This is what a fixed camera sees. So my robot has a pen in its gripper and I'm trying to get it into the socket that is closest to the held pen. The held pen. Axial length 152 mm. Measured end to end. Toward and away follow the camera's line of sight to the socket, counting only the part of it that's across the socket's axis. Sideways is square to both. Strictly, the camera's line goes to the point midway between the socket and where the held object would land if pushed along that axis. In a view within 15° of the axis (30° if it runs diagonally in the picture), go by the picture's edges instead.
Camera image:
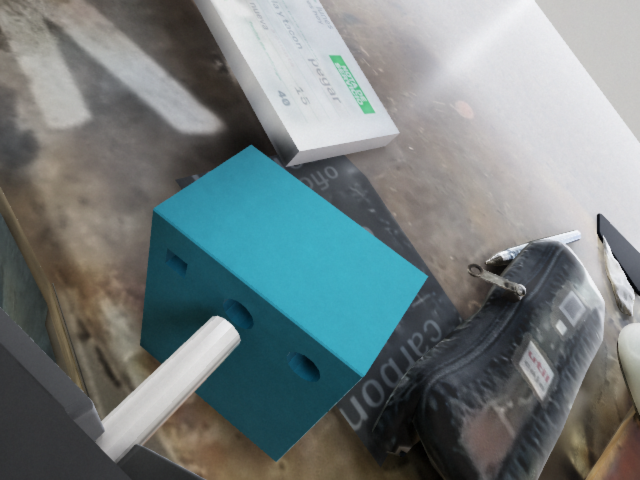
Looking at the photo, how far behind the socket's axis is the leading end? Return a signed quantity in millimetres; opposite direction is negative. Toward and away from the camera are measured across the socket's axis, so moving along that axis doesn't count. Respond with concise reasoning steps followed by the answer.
Leading end at [225, 330], socket at [238, 314]
Gap along the axis ≈ 7.6 mm
Pushed straight in, it lands at [243, 312]
Its miss has a component of 5.3 px toward the viewer
Scale that way ≈ 1.77 px/mm
Offset = 5.3 / 1.77 = 3.0 mm
Answer: -3.0
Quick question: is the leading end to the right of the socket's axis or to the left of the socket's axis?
Right
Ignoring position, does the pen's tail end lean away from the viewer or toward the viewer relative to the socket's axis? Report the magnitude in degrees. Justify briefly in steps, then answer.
Leading end at [225, 330]
30 mm back along its center line: [135, 420]
If it were straight, that would be at [136, 420]
The difference has a component of 0.6 px away from the viewer
At about 1.14 px/mm, that's 0.6 / 1.14 = 0.5 mm
Its tail end leans asin(0.5 / 30) = 1° that way, so its leading end points toward the viewer
Answer: Away, 1°
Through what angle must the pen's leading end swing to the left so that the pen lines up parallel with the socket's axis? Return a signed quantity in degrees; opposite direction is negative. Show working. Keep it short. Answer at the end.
Leading end at [225, 330]
30 mm back along its center line: [135, 420]
If it were straight, that would be at [136, 420]
The difference has a component of 0.8 px to the left
At about 4.5 px/mm, that's 0.8 / 4.5 = 0.2 mm
Its tail end leans asin(0.2 / 30) = 0° that way
Answer: 0
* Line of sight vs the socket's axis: 62°
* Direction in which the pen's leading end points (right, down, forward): [0.54, -0.54, 0.65]
